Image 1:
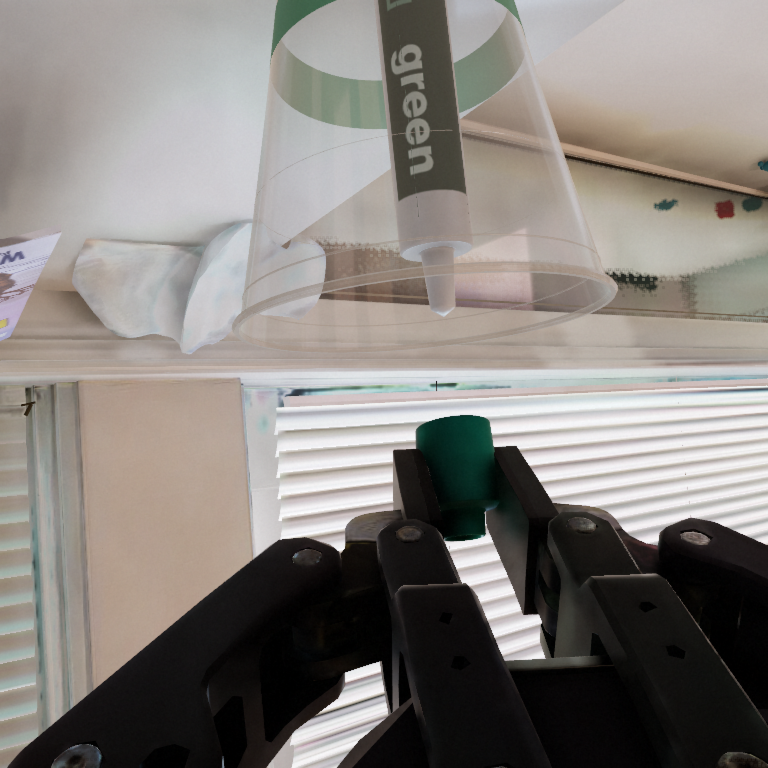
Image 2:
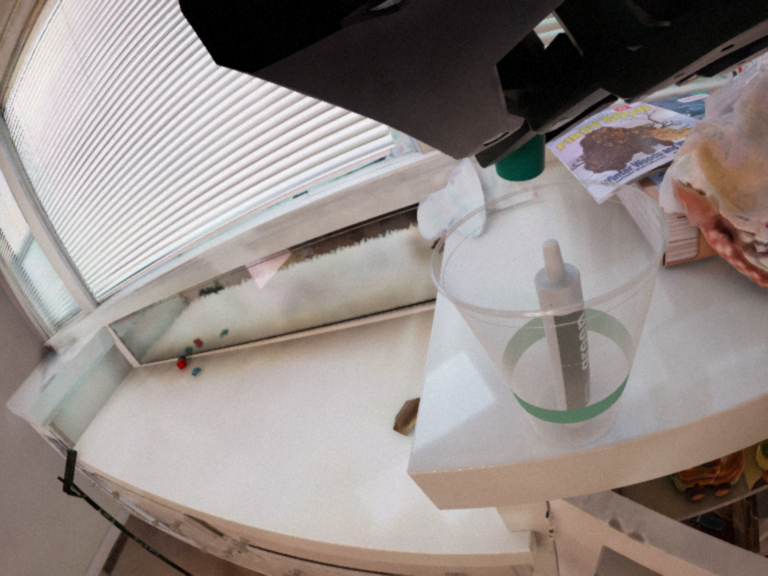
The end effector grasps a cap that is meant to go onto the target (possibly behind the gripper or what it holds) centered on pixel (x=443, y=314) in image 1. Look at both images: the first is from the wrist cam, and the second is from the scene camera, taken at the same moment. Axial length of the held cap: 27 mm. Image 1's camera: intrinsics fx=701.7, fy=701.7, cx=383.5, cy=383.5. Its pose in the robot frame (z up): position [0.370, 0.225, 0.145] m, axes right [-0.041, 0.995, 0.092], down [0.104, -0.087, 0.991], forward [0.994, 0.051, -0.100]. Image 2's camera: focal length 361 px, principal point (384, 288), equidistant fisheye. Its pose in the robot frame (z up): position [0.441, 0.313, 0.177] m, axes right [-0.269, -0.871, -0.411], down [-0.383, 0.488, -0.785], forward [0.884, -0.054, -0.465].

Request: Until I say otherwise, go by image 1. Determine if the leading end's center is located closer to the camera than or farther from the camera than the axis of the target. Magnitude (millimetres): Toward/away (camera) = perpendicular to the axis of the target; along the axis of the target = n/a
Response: Farther, 5.4 mm

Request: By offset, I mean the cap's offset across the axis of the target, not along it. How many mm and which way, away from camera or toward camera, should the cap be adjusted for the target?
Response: 5.4 mm toward the camera.

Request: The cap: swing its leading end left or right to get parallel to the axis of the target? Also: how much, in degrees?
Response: Left, 0.3°

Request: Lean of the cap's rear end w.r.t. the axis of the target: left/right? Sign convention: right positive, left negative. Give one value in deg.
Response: -0.3

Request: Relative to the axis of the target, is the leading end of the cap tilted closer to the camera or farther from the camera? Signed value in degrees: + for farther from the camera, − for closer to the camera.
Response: +15.7

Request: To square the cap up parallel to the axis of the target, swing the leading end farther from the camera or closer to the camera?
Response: Closer
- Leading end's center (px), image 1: (452, 425)
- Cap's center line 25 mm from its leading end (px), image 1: (462, 528)
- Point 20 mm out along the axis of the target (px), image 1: (452, 397)
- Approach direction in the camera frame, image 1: [-0.09, -0.99, 0.10]
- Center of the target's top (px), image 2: (549, 240)
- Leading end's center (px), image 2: (520, 168)
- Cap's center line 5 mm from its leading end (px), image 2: (519, 155)
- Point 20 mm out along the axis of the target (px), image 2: (536, 188)
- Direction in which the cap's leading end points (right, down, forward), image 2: [0.28, 0.67, 0.68]
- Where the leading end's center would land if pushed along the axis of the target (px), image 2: (539, 236)
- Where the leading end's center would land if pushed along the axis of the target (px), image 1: (441, 318)
